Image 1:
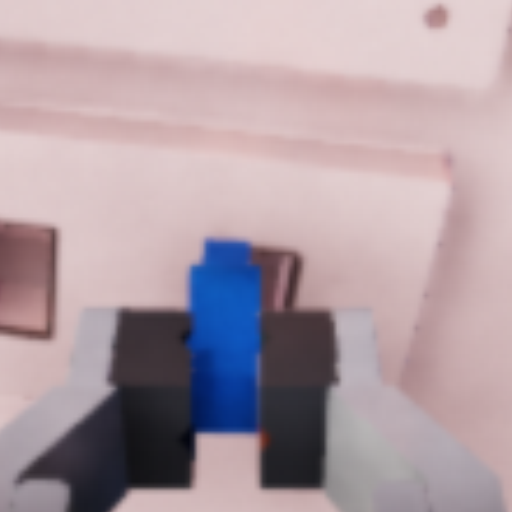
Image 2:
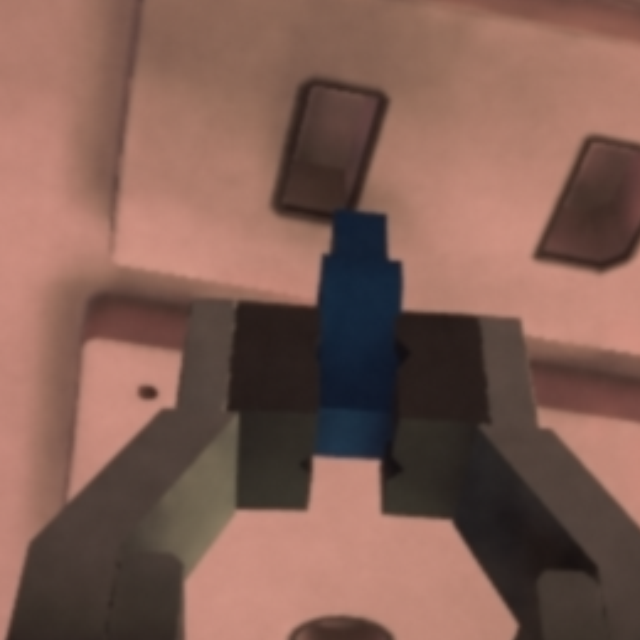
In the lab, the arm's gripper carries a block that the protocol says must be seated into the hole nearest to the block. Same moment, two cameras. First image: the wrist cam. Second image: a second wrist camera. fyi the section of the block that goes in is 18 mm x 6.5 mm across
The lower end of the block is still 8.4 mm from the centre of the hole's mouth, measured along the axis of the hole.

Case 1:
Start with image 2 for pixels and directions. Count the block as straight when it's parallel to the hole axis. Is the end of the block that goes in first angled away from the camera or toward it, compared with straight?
toward
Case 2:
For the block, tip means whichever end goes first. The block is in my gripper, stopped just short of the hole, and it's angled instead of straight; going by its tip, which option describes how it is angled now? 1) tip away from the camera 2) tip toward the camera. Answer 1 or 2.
2
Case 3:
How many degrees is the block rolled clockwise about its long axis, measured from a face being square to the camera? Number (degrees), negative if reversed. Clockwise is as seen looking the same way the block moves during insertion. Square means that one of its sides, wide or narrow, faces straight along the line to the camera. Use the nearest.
+5
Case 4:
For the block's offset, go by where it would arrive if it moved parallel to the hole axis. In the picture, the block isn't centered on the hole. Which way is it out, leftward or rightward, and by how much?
Rightward, 3.5 mm
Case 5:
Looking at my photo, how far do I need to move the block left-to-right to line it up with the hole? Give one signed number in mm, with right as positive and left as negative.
-3.5 mm
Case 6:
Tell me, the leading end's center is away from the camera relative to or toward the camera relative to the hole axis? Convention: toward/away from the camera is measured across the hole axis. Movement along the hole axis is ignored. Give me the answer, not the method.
Away
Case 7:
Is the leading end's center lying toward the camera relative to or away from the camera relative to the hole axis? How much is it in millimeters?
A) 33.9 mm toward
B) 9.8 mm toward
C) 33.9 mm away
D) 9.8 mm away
D
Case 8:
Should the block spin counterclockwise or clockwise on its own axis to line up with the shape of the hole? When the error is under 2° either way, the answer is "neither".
Clockwise
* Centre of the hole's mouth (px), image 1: (255, 307)
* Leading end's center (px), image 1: (227, 292)
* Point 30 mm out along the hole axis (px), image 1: (258, 449)
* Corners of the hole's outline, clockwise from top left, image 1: (235, 251), (293, 257), (274, 359), (219, 354)
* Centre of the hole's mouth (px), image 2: (329, 156)
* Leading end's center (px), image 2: (354, 260)
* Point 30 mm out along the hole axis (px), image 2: (321, 332)
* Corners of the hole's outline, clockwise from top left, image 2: (311, 85), (381, 99), (344, 220), (280, 209)
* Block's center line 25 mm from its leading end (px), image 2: (353, 428)
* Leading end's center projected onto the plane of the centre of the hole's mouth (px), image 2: (354, 216)
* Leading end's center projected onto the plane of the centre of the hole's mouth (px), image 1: (227, 257)
